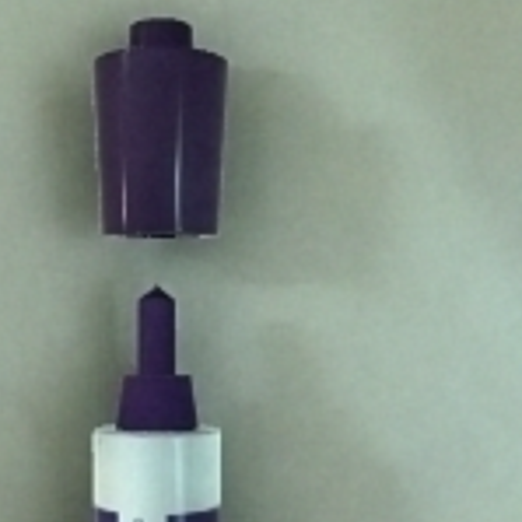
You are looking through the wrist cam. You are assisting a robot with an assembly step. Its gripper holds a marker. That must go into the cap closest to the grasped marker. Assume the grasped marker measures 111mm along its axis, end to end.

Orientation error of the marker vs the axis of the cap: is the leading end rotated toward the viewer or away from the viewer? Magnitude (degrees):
away, 4°
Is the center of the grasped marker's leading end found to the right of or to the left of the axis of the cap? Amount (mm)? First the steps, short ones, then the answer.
Leading end at (156, 284), cap at (160, 236)
Gap along the axis ≈ 6.4 mm
Pushed straight in, it lands at (156, 236)
Its miss has a component of 3.5 px to the left
Scale that way ≈ 7.48 px/mm
Offset = 3.5 / 7.48 = 0.5 mm
Answer: left, 0.5 mm
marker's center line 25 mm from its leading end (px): (157, 472)
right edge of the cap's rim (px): (201, 236)
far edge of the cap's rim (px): (160, 238)
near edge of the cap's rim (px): (160, 235)
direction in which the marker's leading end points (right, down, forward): [0.00, -0.99, 0.15]
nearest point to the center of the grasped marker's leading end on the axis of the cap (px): (160, 284)
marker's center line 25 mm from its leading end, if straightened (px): (157, 470)
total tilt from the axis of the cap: 4°
